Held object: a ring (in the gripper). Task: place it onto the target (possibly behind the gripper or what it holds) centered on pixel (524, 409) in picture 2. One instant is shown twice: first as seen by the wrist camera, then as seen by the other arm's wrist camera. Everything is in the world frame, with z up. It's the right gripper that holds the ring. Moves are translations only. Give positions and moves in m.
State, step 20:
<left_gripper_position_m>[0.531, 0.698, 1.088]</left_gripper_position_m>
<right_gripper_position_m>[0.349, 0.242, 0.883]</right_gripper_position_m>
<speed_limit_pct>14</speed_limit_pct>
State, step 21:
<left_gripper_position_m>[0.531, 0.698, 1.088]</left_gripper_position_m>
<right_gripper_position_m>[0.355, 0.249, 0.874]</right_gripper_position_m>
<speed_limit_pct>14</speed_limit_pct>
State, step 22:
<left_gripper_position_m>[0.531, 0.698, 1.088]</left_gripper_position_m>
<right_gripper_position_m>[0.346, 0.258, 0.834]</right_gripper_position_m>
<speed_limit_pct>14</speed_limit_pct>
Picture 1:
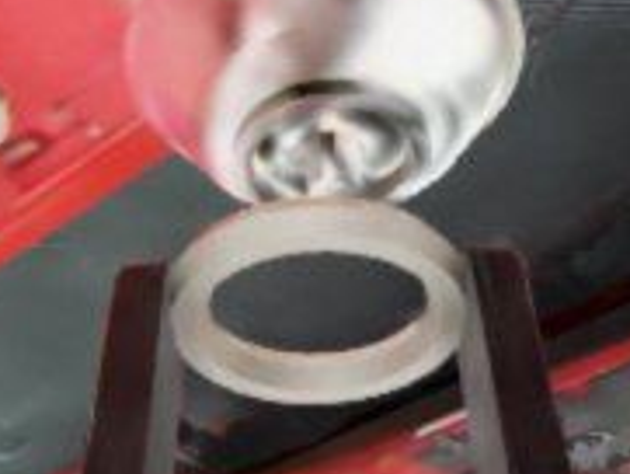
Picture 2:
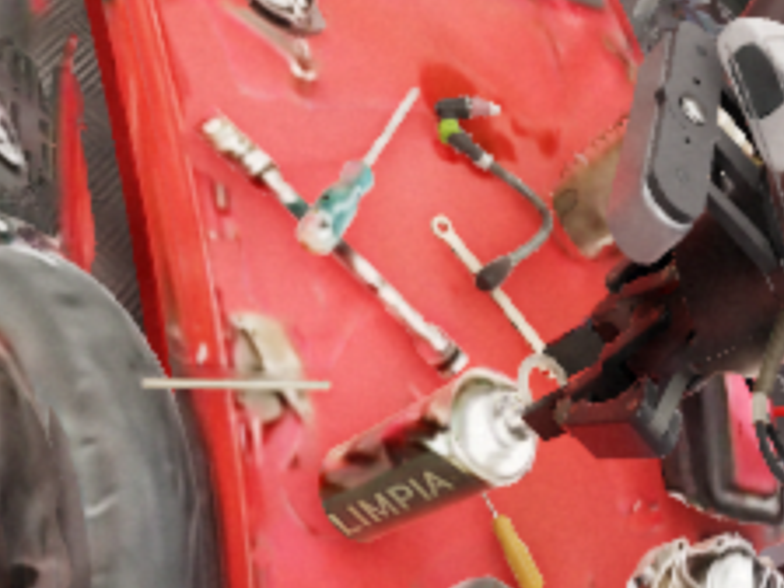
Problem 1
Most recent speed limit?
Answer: 14%
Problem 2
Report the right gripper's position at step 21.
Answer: [0.355, 0.249, 0.874]
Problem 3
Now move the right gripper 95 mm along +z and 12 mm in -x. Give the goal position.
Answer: [0.334, 0.258, 0.929]
